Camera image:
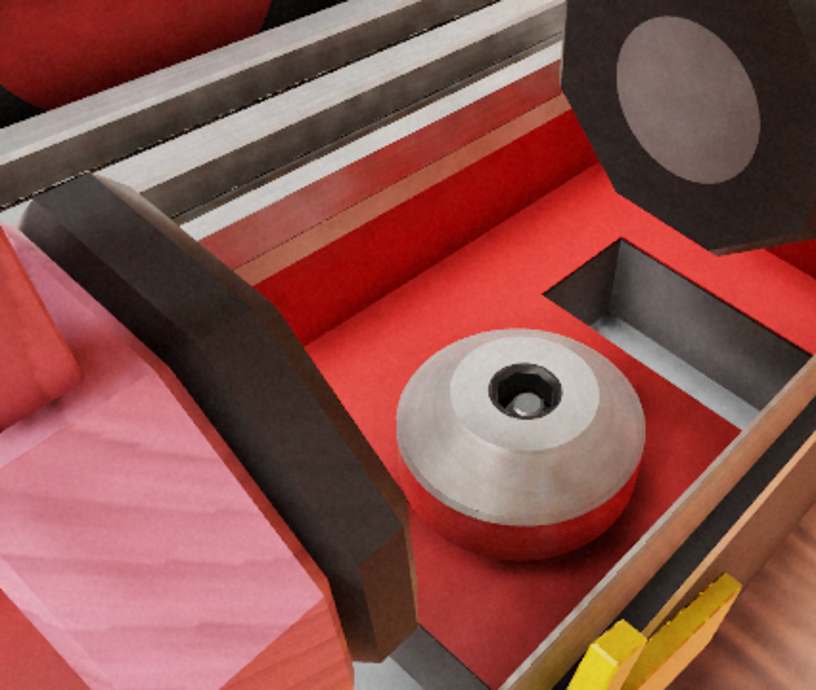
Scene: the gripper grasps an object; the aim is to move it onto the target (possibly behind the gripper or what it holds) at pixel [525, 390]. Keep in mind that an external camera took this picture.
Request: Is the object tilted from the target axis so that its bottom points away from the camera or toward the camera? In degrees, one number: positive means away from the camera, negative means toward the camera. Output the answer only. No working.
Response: 4.1
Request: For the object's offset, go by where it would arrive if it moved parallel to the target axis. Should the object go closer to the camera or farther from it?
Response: Farther
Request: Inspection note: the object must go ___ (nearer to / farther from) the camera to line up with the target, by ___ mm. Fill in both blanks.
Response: Farther from, 10.8 mm
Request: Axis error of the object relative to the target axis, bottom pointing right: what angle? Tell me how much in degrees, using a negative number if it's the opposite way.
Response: 1.0
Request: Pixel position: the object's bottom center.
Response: (503, 356)
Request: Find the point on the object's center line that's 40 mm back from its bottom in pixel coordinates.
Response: (511, 85)
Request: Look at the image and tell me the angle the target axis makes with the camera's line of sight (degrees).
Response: 40.3 degrees
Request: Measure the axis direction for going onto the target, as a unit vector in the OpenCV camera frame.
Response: [-0.13, 0.68, 0.72]
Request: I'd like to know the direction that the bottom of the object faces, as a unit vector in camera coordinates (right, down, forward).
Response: [-0.11, 0.63, 0.77]
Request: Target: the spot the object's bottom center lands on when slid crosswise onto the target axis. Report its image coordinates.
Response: (533, 298)
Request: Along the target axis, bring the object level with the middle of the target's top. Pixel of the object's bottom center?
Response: (498, 447)
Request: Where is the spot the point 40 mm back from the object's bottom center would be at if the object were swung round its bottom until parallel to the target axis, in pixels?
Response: (520, 68)
